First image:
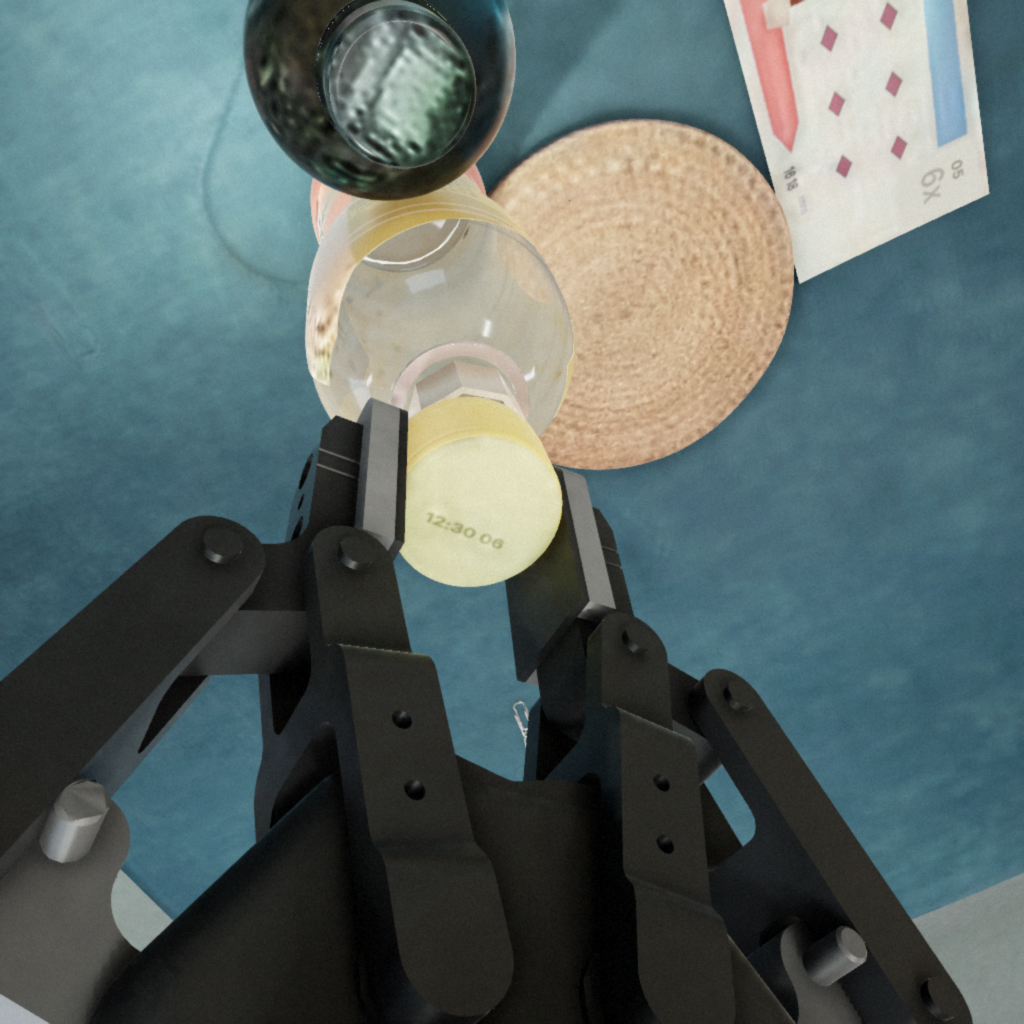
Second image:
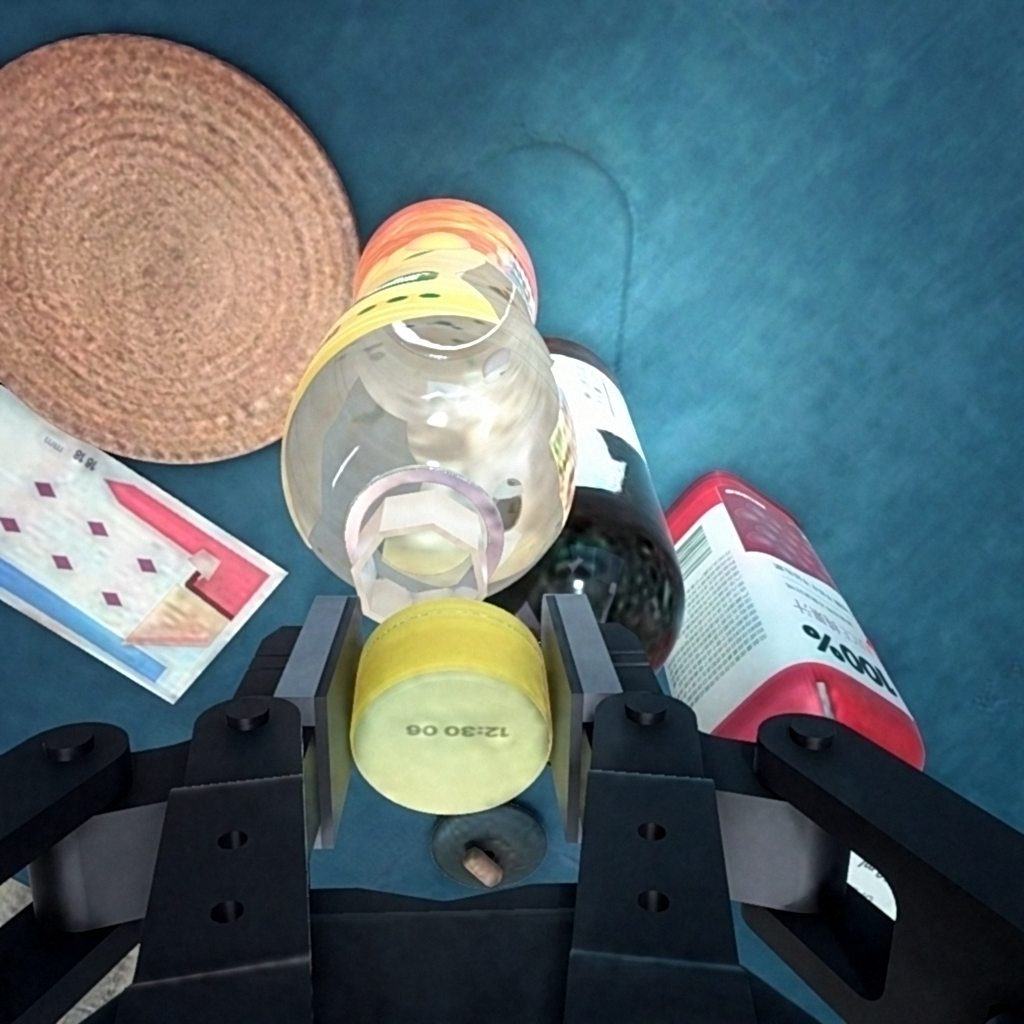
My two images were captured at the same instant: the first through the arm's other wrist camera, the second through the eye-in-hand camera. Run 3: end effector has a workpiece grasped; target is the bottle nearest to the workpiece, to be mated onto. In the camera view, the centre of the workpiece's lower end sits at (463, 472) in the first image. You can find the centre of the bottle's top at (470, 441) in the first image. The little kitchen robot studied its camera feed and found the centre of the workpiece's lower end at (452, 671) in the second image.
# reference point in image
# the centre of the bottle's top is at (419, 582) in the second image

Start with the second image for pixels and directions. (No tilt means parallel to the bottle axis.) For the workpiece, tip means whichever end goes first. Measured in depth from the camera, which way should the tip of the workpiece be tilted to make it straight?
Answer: Away from the camera
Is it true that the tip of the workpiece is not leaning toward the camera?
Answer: No
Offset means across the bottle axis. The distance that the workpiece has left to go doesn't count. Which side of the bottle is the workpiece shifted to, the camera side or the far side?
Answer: The far side, 2.4 mm.
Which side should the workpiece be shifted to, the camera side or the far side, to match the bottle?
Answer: The camera side, 2.4 mm.
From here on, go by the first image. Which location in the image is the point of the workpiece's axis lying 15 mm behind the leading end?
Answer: (476, 510)
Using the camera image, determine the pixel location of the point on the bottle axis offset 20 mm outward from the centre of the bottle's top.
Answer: (485, 488)
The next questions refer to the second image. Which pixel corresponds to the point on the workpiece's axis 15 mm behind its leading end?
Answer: (451, 737)
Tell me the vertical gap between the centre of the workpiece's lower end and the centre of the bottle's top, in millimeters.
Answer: 22.5 mm
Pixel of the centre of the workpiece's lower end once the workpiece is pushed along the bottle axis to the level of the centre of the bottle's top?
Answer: (454, 595)
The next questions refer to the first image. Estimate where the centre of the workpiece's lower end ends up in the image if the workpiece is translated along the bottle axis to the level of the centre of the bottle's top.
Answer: (448, 420)
